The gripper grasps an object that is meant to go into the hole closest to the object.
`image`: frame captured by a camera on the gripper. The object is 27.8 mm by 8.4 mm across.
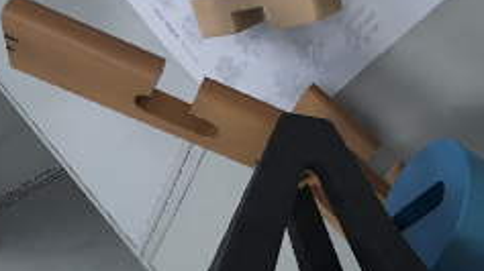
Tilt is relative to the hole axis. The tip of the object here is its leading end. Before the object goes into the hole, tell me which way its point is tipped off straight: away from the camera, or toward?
Away

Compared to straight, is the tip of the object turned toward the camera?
No

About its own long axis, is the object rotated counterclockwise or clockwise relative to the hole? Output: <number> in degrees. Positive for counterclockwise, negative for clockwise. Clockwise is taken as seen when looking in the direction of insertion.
-8

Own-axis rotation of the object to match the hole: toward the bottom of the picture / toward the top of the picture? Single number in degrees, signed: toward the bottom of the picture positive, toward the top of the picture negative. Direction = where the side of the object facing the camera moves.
-8

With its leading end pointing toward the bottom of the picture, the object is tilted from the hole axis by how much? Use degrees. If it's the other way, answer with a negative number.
-4

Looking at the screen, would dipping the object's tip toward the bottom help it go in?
Yes

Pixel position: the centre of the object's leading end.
(318, 163)

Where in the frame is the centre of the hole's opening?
(414, 210)

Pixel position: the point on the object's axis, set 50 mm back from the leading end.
(159, 95)

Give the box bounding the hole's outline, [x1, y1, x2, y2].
[388, 180, 444, 238]

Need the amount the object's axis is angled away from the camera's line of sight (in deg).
73°

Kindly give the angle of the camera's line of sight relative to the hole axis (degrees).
65°

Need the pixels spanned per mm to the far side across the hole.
1.5

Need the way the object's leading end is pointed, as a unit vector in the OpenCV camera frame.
[0.91, 0.40, 0.11]

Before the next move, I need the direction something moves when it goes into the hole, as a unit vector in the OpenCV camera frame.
[0.89, 0.46, 0.03]

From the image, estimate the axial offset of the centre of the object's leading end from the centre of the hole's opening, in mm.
31.9 mm

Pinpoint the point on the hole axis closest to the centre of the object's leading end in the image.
(318, 162)

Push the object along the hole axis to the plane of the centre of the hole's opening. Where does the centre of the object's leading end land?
(414, 211)
